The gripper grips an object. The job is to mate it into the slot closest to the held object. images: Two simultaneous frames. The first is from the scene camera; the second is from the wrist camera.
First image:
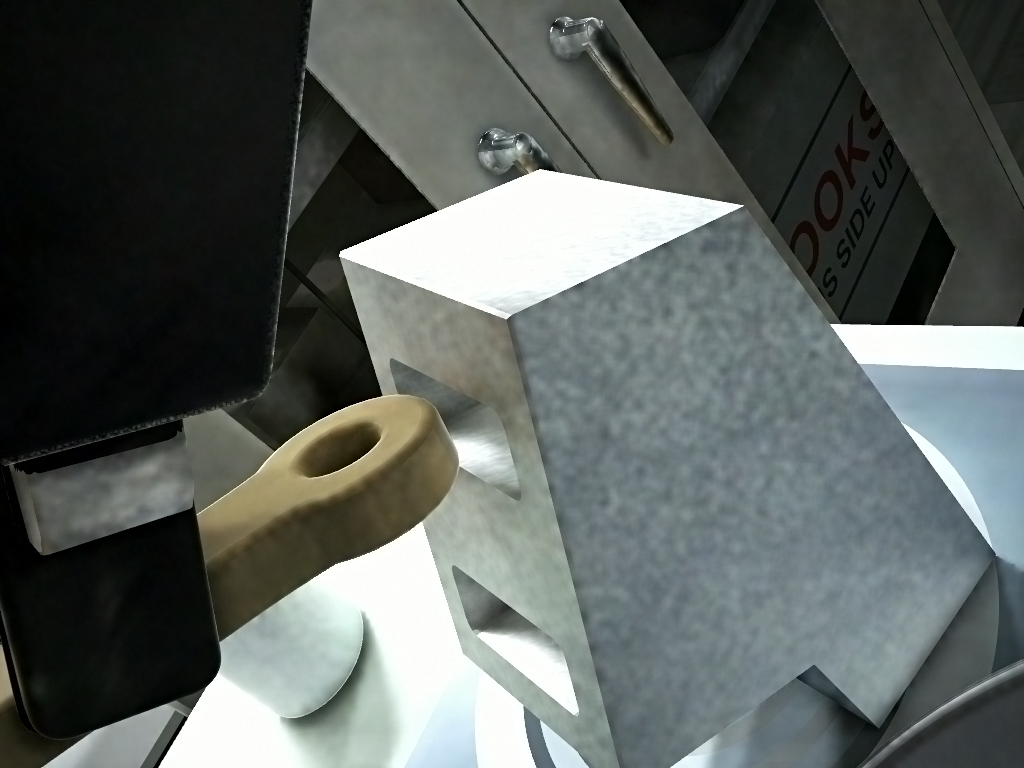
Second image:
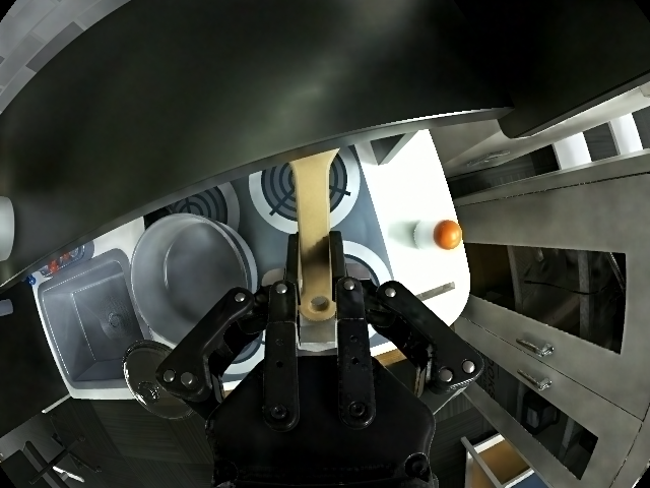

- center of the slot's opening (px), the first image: (451, 425)
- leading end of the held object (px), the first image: (436, 421)
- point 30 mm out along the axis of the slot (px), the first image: (265, 519)
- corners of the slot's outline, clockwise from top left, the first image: (386, 354), (500, 412), (524, 505), (411, 436)
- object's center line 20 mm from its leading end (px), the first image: (320, 499)
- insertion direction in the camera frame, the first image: [0.81, -0.41, 0.42]
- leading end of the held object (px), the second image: (319, 317)
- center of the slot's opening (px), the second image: (321, 317)
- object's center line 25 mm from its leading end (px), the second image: (317, 287)
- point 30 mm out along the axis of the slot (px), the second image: (320, 284)
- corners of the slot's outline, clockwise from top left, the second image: (298, 311), (344, 309), (346, 323), (297, 326)
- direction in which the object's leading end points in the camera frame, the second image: [0.04, 0.92, 0.38]
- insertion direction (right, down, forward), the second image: [0.02, 0.87, 0.50]
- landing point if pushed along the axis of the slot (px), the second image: (319, 320)
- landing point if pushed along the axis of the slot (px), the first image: (452, 413)

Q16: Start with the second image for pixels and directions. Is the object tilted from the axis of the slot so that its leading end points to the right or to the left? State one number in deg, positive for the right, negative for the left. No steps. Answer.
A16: +0.6

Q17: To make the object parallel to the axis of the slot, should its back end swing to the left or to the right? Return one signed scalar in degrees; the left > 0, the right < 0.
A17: -0.6

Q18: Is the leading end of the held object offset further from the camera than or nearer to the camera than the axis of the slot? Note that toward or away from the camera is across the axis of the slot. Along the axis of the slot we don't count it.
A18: nearer

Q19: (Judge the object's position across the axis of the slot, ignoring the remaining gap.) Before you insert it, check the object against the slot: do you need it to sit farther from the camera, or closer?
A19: Farther

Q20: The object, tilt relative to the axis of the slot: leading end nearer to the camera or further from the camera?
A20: nearer

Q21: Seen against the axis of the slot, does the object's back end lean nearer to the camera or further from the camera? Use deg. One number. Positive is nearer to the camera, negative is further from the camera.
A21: -7.7

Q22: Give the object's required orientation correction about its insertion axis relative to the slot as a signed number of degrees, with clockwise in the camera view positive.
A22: 5.2°

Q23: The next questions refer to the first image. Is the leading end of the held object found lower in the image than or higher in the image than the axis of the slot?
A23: higher

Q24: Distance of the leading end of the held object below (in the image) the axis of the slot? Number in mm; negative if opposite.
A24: -1.5
